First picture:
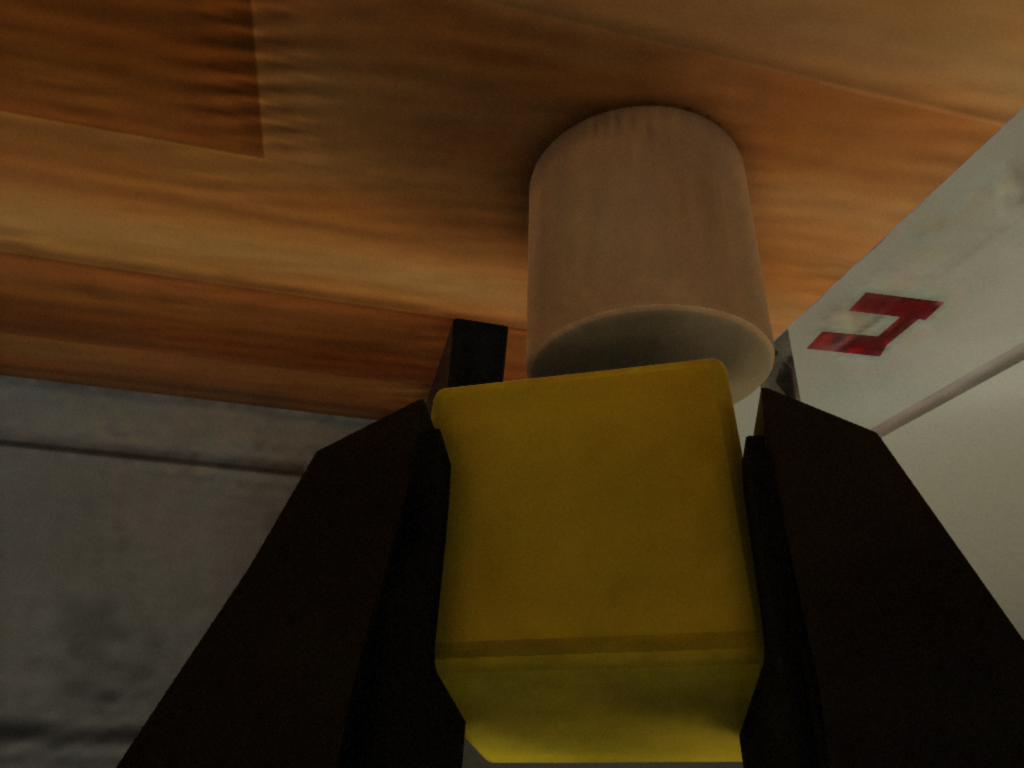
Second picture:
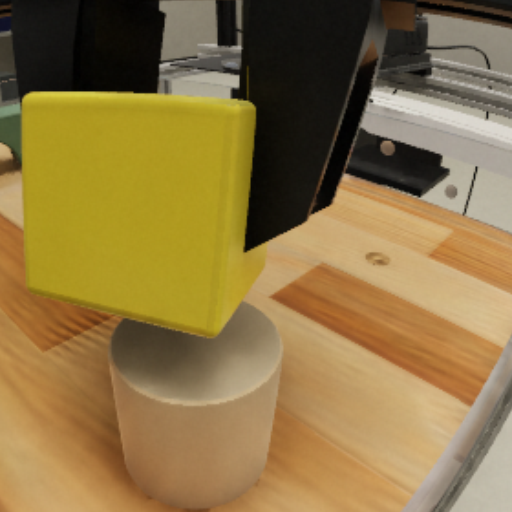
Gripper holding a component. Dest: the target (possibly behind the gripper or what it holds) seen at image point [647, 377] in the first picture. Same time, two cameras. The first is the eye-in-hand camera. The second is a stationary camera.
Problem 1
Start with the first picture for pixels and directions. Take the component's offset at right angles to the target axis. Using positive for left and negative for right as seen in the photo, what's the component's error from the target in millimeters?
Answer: +6.6 mm
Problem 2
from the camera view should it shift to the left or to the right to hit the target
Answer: to the right
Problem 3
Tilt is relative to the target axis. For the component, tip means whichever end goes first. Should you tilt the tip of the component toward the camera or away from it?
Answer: toward
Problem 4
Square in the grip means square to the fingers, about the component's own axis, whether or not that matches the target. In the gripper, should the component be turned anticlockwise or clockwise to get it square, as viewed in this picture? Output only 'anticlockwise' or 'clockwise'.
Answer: clockwise
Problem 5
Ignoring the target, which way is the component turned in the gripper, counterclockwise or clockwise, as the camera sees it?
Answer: It's turned counterclockwise in the gripper.
